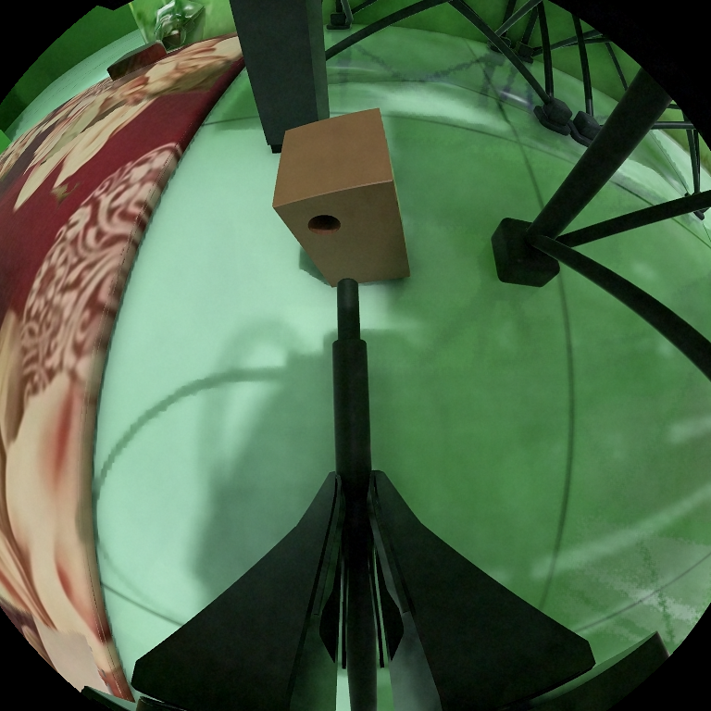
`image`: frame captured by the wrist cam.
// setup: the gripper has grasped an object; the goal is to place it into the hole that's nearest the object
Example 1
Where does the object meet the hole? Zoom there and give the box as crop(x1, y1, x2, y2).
crop(270, 150, 500, 380)
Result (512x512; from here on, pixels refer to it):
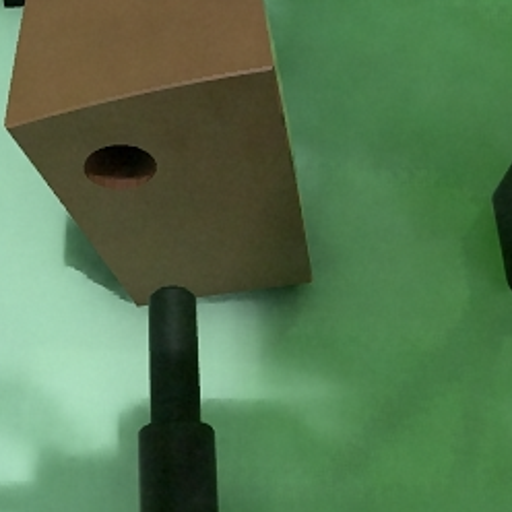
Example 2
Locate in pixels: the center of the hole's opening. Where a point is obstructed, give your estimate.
[120, 168]
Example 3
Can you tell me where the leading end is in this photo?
[171, 295]
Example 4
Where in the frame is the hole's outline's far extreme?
[121, 189]
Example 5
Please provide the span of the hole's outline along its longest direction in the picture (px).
73 px
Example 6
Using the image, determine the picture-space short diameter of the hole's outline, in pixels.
44 px
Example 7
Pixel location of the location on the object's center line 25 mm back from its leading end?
[176, 444]
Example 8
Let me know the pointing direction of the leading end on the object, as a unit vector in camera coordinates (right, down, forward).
[-0.04, -0.97, 0.22]
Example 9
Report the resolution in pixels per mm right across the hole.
5.7
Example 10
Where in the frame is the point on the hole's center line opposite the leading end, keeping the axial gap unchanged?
[119, 290]
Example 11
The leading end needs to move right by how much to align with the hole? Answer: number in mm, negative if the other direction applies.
-8.4
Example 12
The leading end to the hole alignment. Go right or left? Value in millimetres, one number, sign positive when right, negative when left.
-8.4
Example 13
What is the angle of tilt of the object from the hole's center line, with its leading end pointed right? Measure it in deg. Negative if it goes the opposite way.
0.3
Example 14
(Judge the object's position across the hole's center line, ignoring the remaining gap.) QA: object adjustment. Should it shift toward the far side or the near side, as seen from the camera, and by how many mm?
Near side, 2.2 mm
